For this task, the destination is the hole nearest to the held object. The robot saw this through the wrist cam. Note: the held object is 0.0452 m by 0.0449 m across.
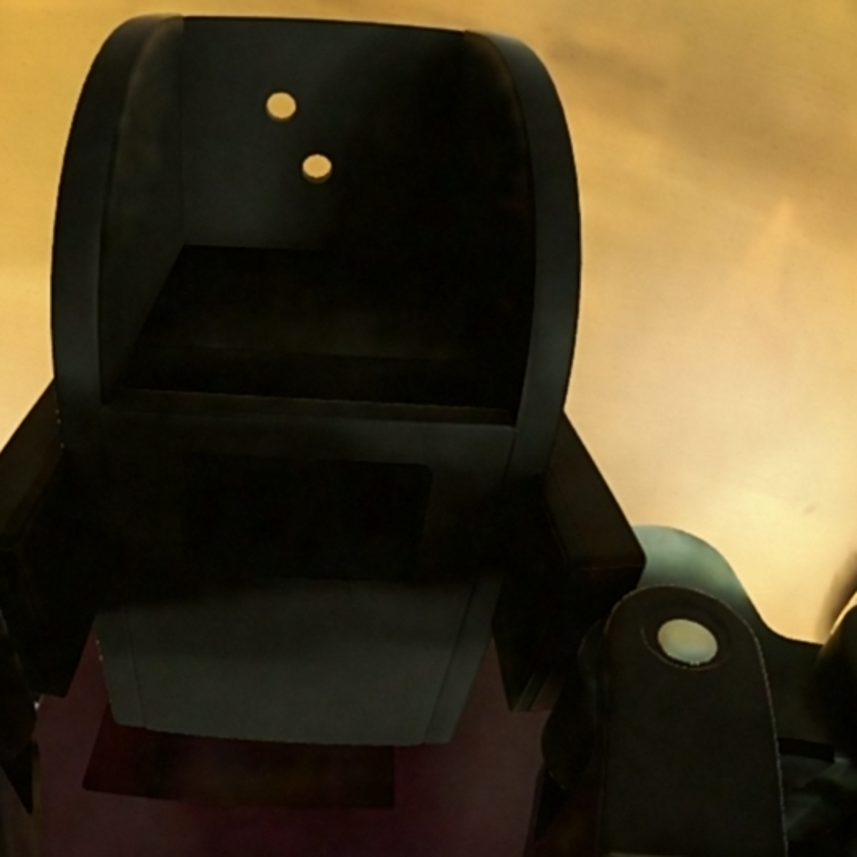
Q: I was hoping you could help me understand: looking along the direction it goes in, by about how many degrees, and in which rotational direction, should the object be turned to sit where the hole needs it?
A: 2° clockwise

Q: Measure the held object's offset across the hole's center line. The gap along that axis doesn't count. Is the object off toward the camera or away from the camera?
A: away from the camera

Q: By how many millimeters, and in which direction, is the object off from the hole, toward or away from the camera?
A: 1.6 mm away from the camera

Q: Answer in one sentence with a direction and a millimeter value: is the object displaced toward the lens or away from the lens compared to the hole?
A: It is displaced 1.6 mm away from the lens.

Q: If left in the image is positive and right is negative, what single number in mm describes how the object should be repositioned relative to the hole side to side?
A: +7.6 mm

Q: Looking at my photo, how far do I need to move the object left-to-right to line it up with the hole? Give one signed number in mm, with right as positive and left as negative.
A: -7.6 mm

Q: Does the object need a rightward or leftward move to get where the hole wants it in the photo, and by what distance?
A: Leftward, 7.6 mm

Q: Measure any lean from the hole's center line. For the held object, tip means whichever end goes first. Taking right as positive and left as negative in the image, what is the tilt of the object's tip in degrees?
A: -8°

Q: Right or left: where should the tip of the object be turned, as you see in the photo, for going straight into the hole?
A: right

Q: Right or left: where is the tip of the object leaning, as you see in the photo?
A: left

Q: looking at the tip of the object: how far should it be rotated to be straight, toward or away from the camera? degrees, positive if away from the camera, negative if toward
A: -2°

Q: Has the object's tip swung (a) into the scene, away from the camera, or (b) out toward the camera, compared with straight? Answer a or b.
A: a
